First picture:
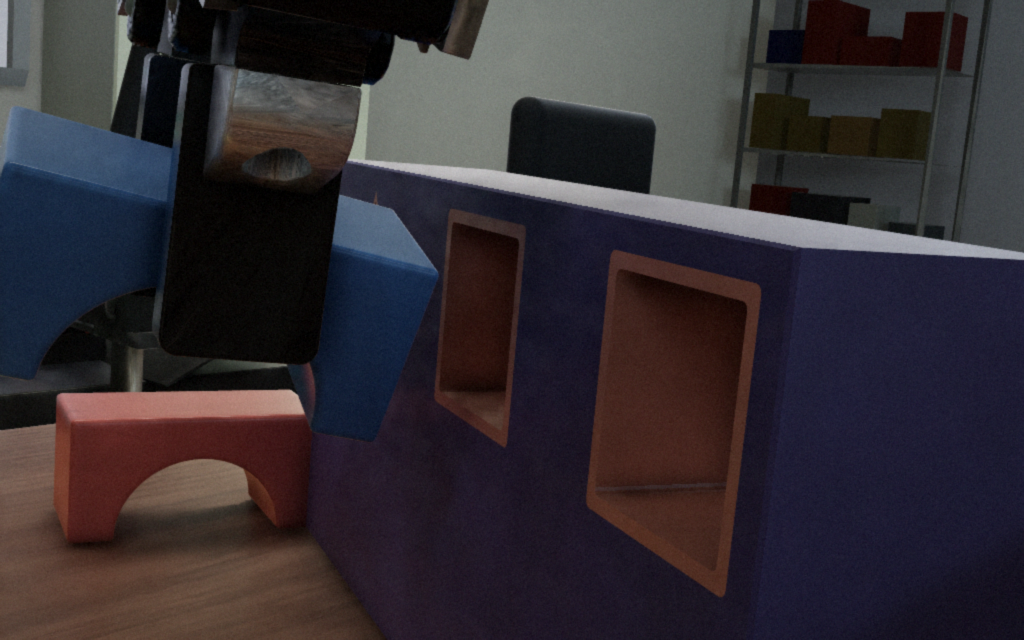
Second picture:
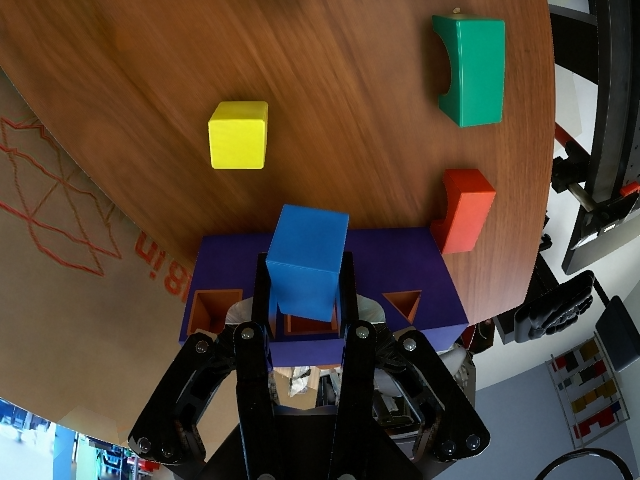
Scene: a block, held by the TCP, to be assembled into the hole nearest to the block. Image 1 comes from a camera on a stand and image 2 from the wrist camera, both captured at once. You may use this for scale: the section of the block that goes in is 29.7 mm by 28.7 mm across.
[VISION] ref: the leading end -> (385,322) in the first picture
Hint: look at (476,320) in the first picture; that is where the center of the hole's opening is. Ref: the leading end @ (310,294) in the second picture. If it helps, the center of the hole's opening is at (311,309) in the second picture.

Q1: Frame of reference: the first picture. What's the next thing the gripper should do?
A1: Tilt the block's rear end 11 degrees down in the image and 3 degrees farther from the camera, pivoting on its leading end. Twist it 15 degrees counterclockwise, as seen from its rear end. Shift the block 0.6 mm up in the image. Then guide it straight in.

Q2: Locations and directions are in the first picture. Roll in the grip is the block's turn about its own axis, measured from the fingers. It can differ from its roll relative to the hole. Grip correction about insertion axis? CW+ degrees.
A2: -12°
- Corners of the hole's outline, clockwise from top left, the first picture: (452,220), (519,239), (502,432), (438,390)
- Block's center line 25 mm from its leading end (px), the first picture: (232,286)
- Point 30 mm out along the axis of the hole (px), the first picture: (295,316)
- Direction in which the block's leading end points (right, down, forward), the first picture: [0.87, 0.22, 0.44]
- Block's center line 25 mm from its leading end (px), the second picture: (310,275)
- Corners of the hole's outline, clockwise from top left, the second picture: (287,290), (332,288), (337,329), (287,332)
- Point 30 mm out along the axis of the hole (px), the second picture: (310,280)
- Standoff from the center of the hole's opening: 15.5 mm
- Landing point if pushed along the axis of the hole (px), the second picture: (311,308)
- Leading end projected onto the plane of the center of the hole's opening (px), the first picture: (475,324)

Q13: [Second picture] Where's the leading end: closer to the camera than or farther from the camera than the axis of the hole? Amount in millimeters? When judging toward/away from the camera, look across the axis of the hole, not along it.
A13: 0.6 mm farther
